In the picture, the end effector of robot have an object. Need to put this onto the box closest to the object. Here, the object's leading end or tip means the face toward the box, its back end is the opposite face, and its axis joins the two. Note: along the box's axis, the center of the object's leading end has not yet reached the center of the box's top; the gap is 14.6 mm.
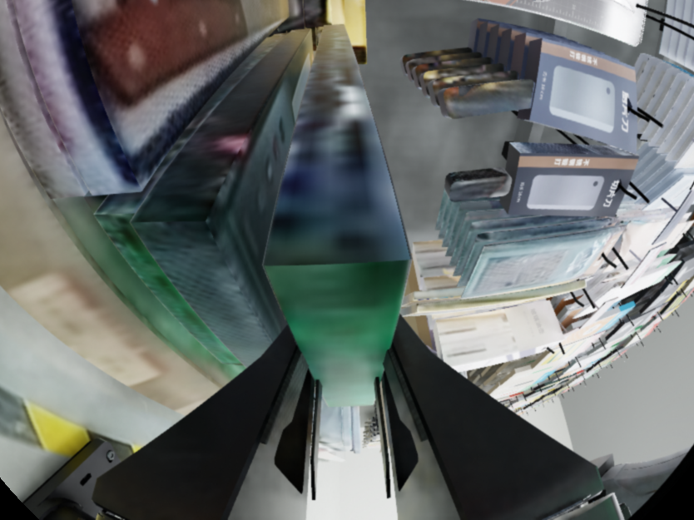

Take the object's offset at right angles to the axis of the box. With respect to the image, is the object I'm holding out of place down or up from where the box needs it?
down

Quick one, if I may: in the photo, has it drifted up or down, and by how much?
Down, 2.9 mm

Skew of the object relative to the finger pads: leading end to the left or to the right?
Left

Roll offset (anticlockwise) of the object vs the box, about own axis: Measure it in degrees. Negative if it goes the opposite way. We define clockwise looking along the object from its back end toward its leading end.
0

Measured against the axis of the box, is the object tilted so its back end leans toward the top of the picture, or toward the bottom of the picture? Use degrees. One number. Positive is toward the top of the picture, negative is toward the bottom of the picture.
1

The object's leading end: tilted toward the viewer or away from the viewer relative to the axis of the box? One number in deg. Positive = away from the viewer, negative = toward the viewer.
0

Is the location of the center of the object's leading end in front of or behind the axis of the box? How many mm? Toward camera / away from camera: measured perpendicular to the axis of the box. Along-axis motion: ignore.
Can't tell exactly from this view: somewhere between 28.0 mm in front and 4.0 mm in front. A closer look or another angle would help.

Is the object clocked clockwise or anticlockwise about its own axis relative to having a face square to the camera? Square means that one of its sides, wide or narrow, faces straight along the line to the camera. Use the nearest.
Anticlockwise

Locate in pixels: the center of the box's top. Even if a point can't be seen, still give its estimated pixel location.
[303, 131]

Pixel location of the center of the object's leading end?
[322, 135]

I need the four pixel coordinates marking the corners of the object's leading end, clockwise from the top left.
[323, 24], [330, 120], [326, 415], [260, 263]

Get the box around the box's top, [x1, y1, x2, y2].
[208, 27, 318, 387]

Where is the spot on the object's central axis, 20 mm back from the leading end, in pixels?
[353, 133]

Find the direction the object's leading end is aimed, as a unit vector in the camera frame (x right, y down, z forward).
[-1.00, 0.05, 0.01]

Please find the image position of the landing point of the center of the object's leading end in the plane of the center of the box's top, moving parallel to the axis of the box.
[300, 136]
